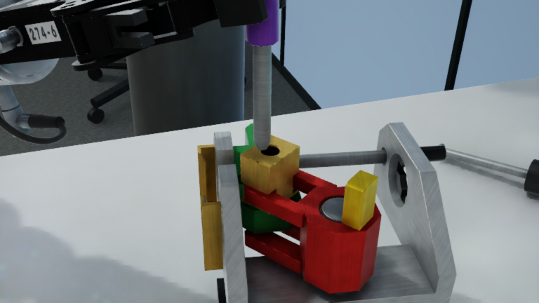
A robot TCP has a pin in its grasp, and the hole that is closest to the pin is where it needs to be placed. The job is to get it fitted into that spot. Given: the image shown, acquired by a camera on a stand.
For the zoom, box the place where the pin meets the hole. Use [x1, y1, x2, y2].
[210, 80, 310, 180]
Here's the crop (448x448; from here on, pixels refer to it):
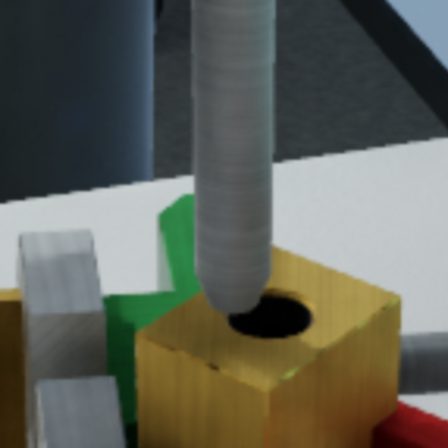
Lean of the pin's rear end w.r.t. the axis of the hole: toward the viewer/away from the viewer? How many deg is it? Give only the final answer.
Away, 1°
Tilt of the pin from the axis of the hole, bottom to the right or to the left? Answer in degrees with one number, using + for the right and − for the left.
1
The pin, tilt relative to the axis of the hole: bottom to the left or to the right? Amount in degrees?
Right, 1°
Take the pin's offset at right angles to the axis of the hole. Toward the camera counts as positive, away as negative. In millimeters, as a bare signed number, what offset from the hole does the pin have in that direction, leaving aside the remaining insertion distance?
5.6
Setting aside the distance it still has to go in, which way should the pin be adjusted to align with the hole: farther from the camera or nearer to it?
Farther
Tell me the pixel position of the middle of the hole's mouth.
[269, 314]
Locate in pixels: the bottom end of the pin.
[233, 303]
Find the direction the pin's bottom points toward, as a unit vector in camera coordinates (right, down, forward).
[-0.01, 0.86, 0.52]
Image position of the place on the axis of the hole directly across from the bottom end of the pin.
[270, 276]
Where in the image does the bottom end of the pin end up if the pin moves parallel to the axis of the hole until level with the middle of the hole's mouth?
[232, 341]
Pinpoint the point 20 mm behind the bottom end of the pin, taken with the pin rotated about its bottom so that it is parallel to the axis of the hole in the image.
[235, 133]
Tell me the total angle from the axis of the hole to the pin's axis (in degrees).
1°
